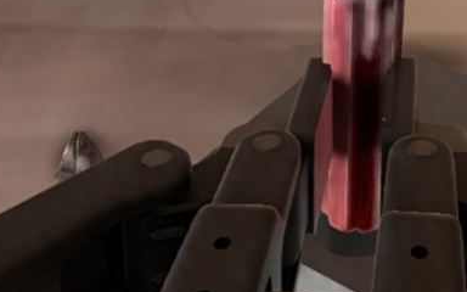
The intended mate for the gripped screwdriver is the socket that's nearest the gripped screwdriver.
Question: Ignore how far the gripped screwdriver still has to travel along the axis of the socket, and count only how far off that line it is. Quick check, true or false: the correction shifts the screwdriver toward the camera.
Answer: False
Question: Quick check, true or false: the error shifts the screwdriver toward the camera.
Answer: True
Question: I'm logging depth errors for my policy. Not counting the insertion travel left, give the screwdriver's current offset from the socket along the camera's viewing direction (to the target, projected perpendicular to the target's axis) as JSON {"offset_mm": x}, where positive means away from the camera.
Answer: {"offset_mm": -1.9}
